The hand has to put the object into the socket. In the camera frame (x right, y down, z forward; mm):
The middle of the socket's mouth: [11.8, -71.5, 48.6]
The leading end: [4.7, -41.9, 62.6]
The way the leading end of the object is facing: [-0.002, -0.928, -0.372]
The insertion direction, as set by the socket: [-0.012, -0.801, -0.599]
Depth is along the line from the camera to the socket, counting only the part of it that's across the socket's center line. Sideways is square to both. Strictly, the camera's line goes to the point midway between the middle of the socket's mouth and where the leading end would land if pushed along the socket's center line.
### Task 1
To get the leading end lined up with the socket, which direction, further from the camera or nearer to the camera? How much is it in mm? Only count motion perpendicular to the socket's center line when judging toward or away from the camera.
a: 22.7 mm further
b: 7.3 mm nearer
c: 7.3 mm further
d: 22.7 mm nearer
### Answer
c

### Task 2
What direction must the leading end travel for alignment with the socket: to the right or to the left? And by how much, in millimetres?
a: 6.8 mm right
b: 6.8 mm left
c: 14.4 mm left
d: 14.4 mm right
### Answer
a

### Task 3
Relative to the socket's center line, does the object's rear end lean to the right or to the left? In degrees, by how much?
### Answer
right, 1°

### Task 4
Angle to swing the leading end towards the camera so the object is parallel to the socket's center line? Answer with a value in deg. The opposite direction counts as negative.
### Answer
15
